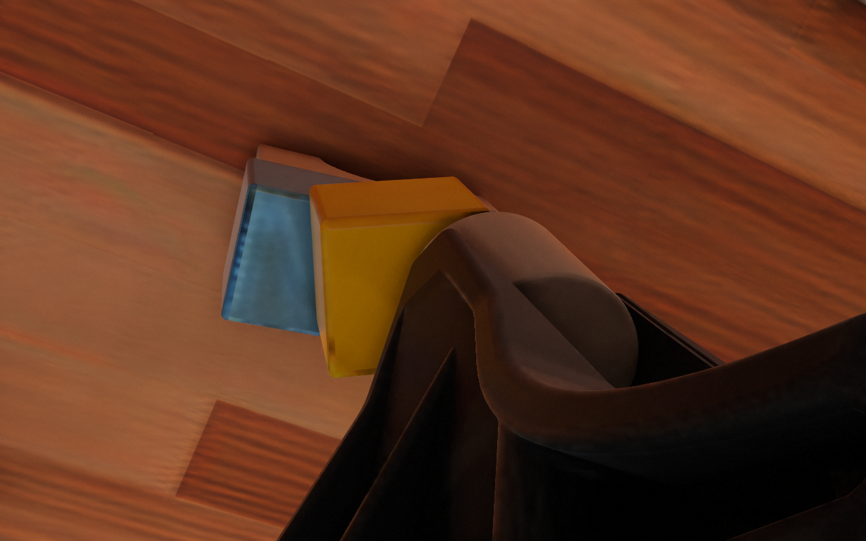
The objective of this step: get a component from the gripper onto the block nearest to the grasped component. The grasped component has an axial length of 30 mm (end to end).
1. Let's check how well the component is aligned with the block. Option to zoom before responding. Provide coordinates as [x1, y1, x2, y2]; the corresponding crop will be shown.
[180, 0, 710, 530]
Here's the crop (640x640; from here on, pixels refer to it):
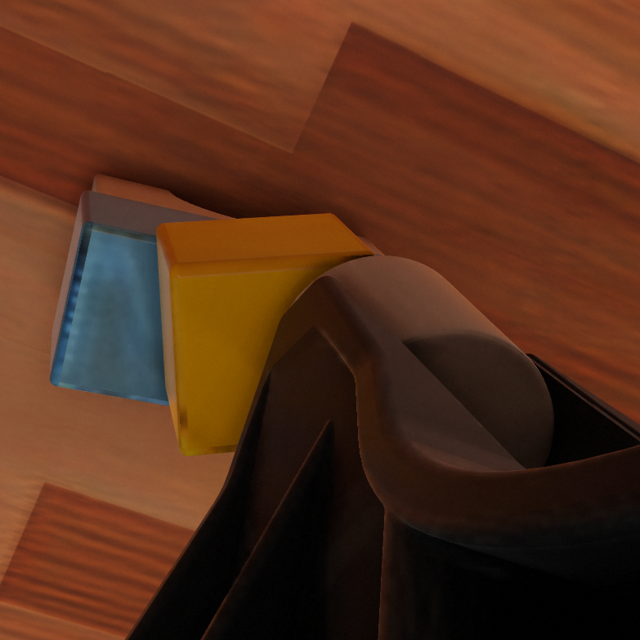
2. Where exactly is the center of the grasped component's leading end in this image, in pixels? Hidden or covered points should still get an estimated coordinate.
[372, 351]
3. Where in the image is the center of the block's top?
[278, 358]
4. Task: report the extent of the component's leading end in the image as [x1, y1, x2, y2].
[271, 253, 469, 443]
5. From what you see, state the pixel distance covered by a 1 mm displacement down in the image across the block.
6.5
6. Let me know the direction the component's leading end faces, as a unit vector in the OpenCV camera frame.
[-0.22, -0.35, 0.91]
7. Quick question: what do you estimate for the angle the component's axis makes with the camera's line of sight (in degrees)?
27 degrees
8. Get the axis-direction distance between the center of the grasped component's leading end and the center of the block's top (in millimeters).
4.3 mm
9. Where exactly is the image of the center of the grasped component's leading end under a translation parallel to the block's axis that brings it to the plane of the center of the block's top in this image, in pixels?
[365, 342]
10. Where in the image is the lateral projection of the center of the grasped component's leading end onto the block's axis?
[283, 367]
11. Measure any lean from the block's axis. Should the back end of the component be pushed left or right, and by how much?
Left, 2°
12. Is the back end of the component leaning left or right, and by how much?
Right, 2°
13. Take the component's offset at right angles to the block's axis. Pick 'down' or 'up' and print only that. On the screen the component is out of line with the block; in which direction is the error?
up
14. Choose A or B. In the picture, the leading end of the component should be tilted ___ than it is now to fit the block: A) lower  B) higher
A
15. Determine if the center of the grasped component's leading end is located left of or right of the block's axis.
right
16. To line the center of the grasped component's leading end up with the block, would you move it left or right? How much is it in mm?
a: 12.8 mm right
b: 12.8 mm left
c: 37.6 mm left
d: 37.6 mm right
b
